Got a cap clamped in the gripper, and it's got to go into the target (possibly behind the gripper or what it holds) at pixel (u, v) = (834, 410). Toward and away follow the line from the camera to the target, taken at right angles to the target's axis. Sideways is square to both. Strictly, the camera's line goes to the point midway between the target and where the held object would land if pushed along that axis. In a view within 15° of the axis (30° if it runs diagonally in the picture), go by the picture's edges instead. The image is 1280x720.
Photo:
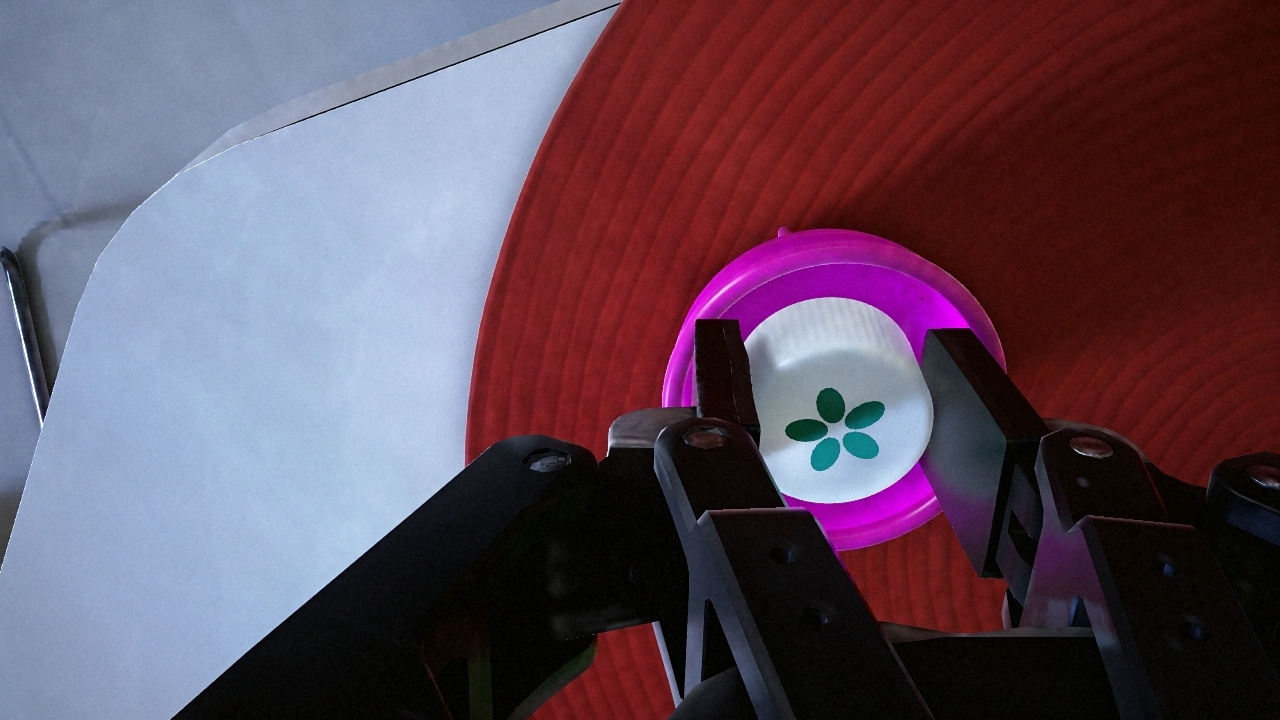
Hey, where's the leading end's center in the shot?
[822, 374]
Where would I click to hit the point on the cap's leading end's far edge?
[846, 443]
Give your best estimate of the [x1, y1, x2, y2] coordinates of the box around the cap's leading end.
[732, 295, 913, 447]
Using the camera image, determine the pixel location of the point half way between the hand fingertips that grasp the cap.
[827, 378]
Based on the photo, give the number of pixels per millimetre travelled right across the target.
5.9
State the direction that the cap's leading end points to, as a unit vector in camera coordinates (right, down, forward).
[0.00, -0.51, 0.86]
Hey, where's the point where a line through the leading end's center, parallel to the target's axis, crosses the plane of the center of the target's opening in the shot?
[817, 362]
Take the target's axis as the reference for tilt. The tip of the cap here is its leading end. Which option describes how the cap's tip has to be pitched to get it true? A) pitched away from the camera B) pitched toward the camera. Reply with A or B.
A
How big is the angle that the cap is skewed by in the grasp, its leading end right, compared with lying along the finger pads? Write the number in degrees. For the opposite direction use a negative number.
0
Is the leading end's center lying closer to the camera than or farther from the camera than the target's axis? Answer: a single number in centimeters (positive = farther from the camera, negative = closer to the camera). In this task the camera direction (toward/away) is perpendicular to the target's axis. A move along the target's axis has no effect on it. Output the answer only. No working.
-0.99
